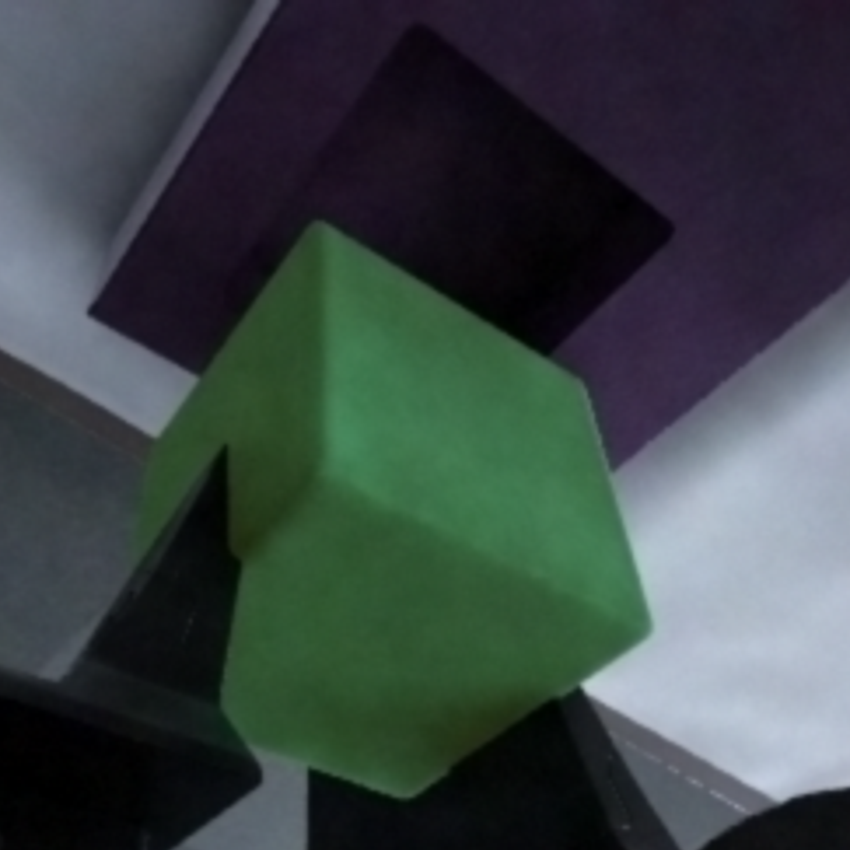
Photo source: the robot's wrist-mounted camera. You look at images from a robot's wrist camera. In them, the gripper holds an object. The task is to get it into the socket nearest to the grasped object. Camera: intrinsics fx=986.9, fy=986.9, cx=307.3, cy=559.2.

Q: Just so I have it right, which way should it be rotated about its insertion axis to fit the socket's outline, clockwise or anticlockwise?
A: Clockwise
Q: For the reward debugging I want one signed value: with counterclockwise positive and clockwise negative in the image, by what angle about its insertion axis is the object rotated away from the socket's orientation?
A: 2°
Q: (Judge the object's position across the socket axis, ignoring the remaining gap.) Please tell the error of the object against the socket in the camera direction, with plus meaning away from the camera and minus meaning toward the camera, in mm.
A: +19.7 mm
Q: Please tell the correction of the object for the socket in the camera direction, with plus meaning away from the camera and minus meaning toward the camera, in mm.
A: -19.7 mm
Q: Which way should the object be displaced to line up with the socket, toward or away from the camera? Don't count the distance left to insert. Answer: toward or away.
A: toward
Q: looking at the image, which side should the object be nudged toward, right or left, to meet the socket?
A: right
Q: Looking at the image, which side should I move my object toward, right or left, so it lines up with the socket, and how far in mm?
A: Right, 17.1 mm
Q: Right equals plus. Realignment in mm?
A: 17.1 mm
